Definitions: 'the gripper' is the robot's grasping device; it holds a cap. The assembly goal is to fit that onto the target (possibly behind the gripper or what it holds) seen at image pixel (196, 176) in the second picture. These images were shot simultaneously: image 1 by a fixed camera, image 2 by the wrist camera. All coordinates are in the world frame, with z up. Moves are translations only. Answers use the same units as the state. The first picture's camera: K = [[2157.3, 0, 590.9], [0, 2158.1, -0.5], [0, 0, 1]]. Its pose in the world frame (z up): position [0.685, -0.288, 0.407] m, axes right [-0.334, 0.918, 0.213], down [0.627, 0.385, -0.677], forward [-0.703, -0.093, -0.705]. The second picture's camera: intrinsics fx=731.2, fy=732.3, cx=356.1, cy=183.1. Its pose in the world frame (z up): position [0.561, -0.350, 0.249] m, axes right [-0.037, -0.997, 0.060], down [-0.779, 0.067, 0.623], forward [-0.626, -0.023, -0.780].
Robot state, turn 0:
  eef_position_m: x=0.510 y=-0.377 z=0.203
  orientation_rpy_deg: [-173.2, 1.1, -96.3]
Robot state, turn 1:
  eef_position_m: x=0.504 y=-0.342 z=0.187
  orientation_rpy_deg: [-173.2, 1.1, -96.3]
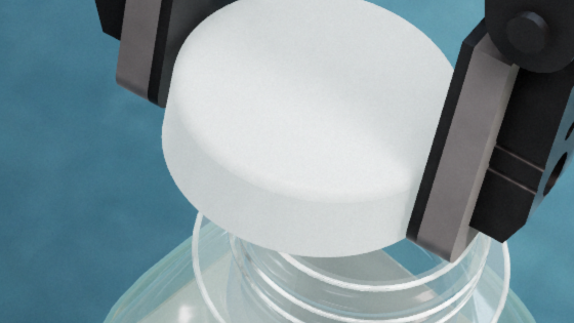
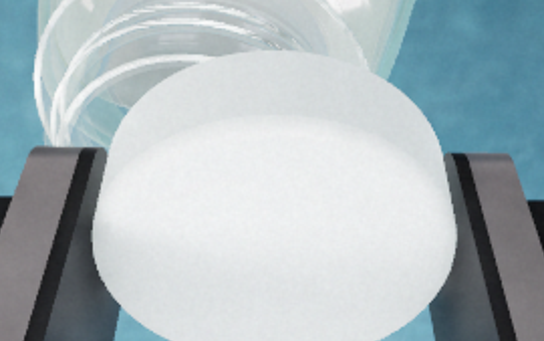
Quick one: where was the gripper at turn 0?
x=0.510 y=-0.377 z=0.203

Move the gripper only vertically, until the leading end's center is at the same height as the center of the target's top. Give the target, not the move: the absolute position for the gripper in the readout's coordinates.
x=0.504 y=-0.342 z=0.185

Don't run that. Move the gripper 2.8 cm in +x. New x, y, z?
x=0.532 y=-0.342 z=0.187
